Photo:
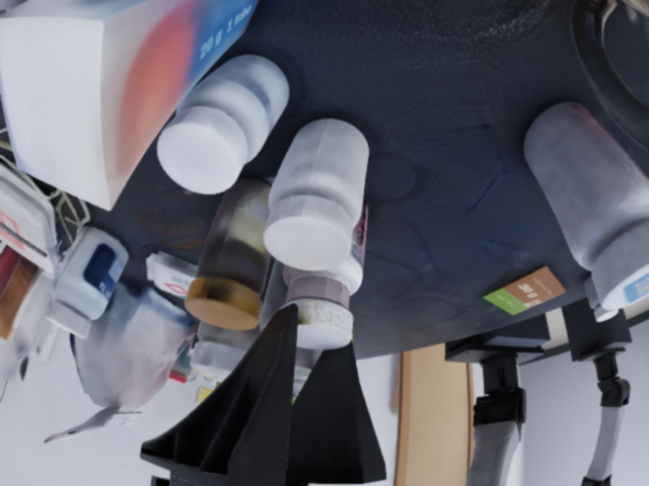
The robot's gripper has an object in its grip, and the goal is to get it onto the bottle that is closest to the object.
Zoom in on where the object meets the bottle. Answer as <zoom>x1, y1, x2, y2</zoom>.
<zoom>260, 250, 370, 360</zoom>
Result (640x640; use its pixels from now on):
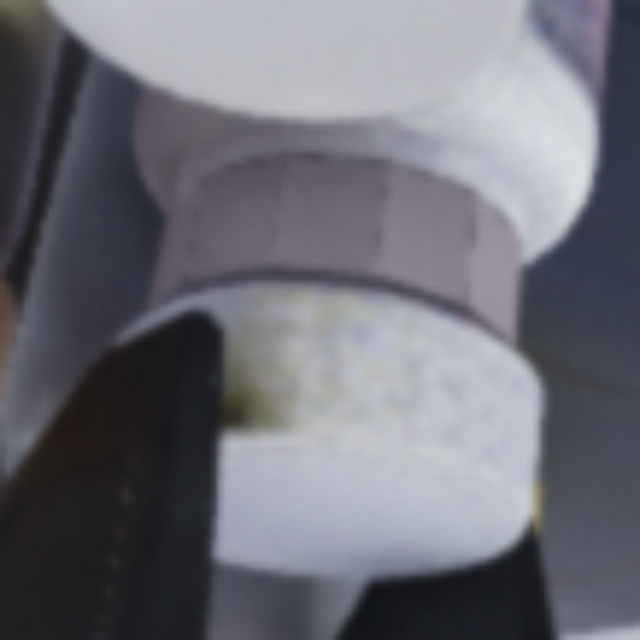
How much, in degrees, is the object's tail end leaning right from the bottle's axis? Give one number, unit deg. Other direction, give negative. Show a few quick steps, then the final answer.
Leading end at (331, 369)
10 mm back along its center line: (318, 477)
If it were straight, that would be at (316, 478)
The difference has a component of 1.4 px right
At about 12.01 px/mm, that's 1.4 / 12.01 = 0.1 mm
Its tail end leans asin(0.1 / 10) = 1° that way, so its leading end points left
=> 1
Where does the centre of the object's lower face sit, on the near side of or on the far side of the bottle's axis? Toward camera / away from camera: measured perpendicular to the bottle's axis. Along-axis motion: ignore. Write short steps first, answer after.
Leading end at (331, 369), bottle at (332, 349)
Gap along the axis ≈ 1.0 mm
Pushed straight on, it lands at (332, 358)
Its miss has a component of 8.9 px to the far side
Scale that way ≈ 4.49 px/mm
Offset = 8.9 / 4.49 = 2.0 mm
=> far side
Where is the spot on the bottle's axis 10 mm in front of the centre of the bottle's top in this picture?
(318, 458)
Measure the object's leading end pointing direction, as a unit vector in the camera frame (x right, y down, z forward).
[0.10, -0.79, 0.60]
